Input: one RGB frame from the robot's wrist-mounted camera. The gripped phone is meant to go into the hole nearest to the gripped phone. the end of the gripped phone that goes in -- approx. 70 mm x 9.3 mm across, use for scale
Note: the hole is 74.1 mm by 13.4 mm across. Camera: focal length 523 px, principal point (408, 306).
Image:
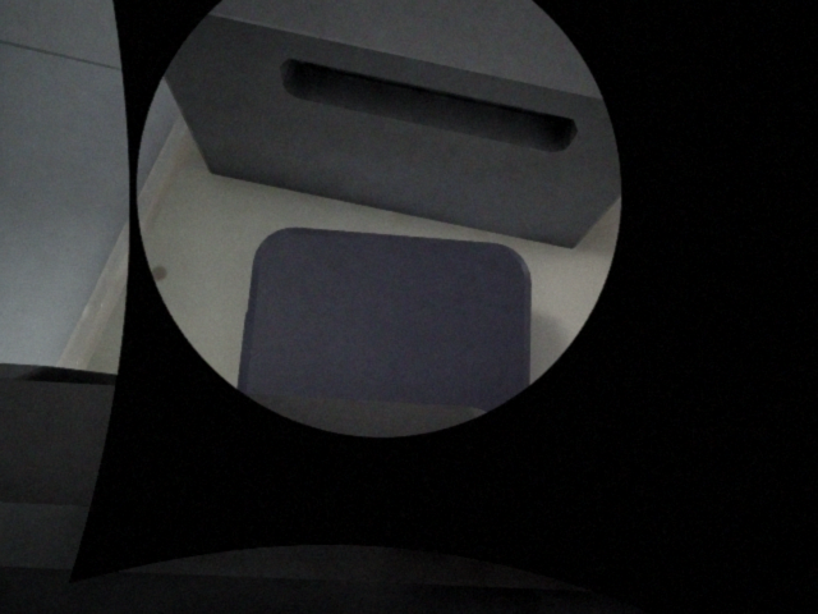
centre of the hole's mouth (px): (428, 108)
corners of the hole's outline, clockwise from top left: (277, 55), (583, 121), (563, 155), (284, 95)
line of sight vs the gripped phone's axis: 72 degrees
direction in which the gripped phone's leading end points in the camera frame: [0.05, -0.98, 0.17]
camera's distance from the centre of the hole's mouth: 13.9 cm
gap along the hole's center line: 28.7 mm
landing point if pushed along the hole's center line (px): (415, 145)
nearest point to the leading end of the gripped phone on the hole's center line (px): (407, 207)
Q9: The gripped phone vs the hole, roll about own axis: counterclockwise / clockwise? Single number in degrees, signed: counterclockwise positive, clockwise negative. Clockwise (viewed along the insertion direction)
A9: 0
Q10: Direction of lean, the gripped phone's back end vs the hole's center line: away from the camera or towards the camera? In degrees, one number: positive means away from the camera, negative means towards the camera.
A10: +9
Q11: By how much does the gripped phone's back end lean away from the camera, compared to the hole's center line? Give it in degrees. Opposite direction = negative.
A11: +9
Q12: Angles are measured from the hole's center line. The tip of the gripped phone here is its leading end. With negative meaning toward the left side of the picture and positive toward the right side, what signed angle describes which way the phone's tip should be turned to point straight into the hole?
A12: +8°
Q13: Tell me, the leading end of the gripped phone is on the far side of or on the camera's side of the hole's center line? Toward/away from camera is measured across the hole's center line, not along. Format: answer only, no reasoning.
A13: far side
